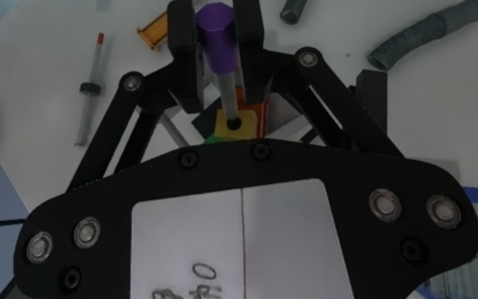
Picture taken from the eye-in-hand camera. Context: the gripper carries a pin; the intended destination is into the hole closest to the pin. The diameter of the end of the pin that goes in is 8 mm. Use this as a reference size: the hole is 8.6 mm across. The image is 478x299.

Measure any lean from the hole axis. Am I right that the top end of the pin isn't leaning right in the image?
No
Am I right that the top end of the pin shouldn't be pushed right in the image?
Yes
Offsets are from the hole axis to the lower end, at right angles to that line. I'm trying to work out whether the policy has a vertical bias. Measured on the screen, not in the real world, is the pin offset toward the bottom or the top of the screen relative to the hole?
Top
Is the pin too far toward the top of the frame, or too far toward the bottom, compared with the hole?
Too far toward the top
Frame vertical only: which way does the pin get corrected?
Toward the bottom
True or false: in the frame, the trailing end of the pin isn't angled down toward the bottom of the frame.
True
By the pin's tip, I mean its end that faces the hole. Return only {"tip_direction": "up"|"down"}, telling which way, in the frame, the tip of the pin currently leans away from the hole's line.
{"tip_direction": "down"}
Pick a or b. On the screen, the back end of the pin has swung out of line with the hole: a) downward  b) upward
b
